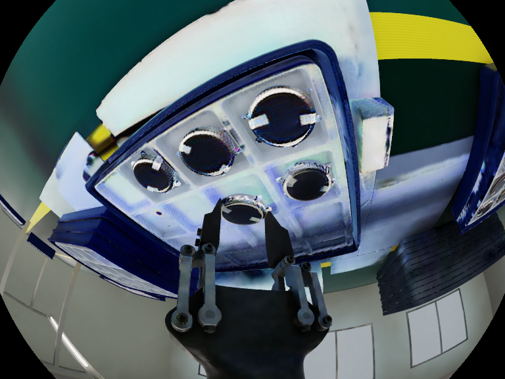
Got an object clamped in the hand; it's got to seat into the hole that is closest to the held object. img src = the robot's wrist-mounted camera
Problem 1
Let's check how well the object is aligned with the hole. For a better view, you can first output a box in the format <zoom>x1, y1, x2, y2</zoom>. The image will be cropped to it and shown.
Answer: <zoom>170, 120, 330, 280</zoom>
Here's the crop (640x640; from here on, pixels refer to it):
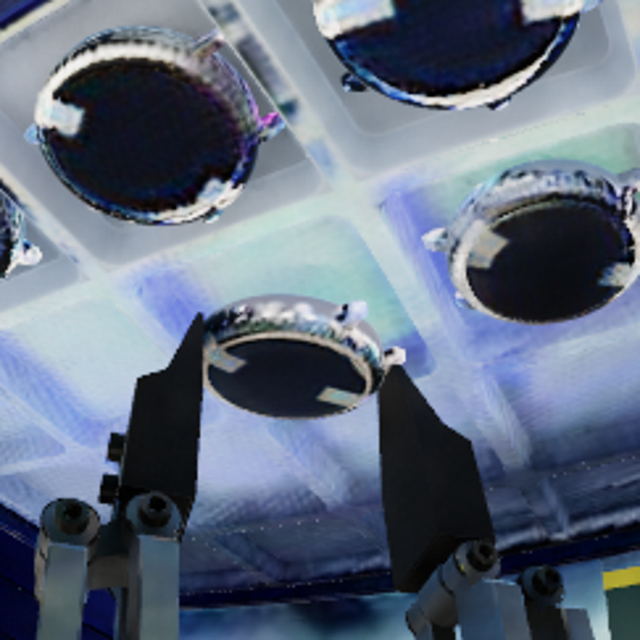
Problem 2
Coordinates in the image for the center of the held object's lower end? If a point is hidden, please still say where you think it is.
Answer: (290,339)
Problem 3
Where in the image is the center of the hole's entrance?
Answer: (289,331)
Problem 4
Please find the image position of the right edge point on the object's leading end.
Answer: (376,346)
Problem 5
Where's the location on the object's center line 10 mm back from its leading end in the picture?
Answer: (287,374)
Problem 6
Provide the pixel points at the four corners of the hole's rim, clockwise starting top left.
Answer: (119,284), (345,210), (445,373), (250,417)
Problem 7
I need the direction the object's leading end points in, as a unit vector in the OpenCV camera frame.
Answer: [0.04, -0.79, 0.61]
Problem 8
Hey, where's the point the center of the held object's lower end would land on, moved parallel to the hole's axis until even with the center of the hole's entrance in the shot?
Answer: (291,332)
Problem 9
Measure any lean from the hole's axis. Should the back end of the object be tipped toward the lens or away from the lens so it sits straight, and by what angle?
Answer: Toward the lens, 5°
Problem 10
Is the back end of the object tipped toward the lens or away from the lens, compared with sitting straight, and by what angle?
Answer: Away from the lens, 5°
